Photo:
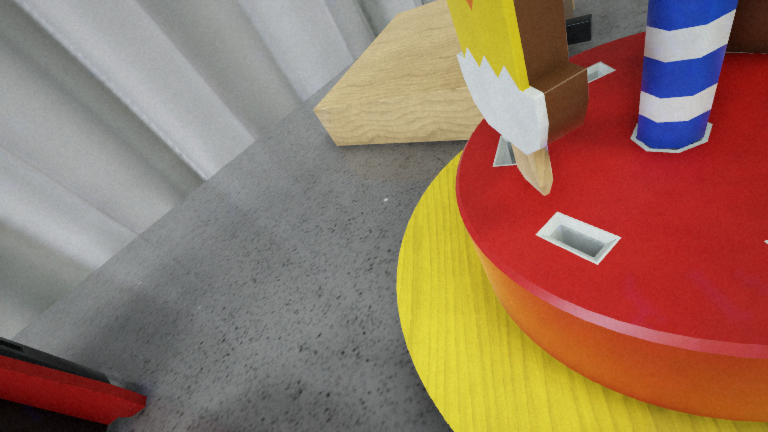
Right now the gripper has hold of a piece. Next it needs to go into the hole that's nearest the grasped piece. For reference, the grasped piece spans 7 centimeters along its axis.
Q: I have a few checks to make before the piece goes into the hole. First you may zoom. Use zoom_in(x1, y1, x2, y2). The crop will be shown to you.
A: zoom_in(410, 50, 670, 310)
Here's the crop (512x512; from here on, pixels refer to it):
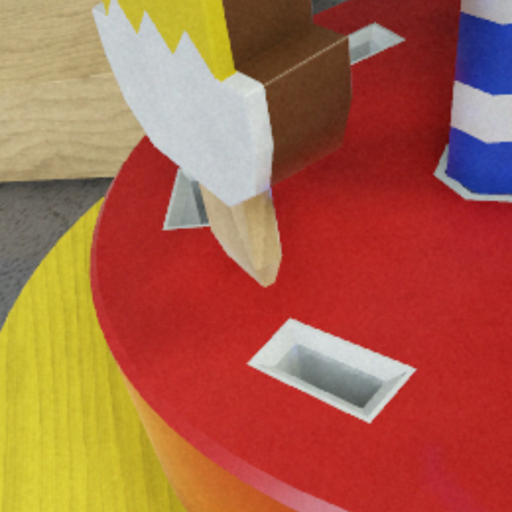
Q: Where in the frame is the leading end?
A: (250, 267)
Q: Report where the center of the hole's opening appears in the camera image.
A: (326, 366)
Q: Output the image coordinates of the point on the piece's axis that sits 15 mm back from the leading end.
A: (227, 162)
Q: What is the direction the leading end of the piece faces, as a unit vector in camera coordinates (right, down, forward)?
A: [0.44, 0.63, 0.64]
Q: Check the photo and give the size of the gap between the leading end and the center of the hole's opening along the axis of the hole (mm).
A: 9.2
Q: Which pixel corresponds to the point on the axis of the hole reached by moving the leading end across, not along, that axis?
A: (320, 312)
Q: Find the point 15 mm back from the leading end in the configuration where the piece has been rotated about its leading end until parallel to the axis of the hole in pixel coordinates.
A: (229, 161)
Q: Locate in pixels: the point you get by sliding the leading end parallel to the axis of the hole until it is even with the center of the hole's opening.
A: (260, 320)
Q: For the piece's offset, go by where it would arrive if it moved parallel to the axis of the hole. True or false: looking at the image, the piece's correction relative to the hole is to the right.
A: True
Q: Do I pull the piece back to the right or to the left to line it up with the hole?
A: right
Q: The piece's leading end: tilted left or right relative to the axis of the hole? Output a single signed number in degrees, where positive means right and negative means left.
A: 1
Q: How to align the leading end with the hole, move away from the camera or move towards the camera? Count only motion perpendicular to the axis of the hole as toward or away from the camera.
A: Towards
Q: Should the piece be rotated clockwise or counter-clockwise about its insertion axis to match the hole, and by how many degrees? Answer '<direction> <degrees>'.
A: counter-clockwise 21
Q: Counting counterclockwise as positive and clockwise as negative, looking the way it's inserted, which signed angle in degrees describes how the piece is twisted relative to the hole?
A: -21°
